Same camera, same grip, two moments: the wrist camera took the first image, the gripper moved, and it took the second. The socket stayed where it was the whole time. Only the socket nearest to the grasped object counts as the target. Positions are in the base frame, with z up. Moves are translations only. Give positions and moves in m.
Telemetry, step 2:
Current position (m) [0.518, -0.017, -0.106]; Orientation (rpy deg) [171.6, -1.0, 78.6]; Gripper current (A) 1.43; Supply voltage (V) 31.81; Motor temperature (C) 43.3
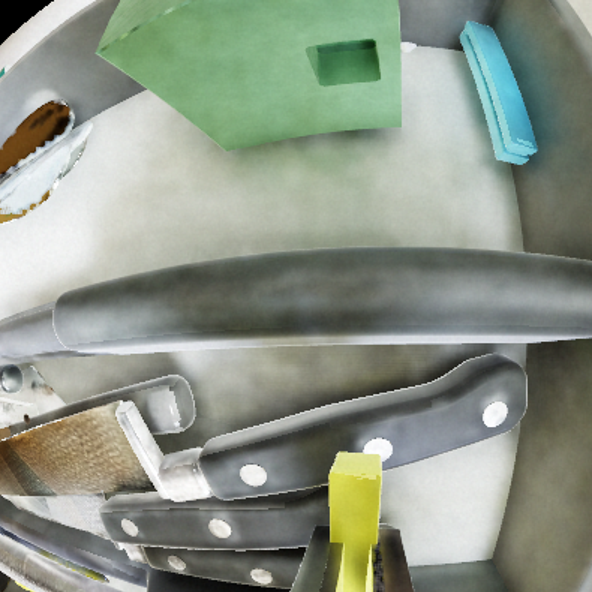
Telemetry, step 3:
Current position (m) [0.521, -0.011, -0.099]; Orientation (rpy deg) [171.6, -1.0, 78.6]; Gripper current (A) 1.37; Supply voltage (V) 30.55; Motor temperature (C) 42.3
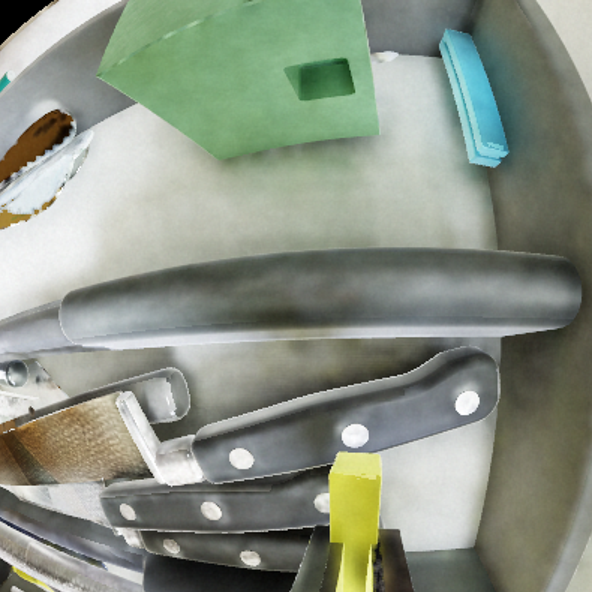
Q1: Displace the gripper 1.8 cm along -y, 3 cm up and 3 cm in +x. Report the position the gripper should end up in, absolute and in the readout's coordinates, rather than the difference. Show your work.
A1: Now at [0.521, -0.011, -0.099]
Move by [0.030, -0.018, 0.030]
x: 0.521 + 0.030 = 0.551
y: -0.011 - 0.018 = -0.029
z: -0.099 + 0.030 = -0.069
Final answer: [0.551, -0.029, -0.069]
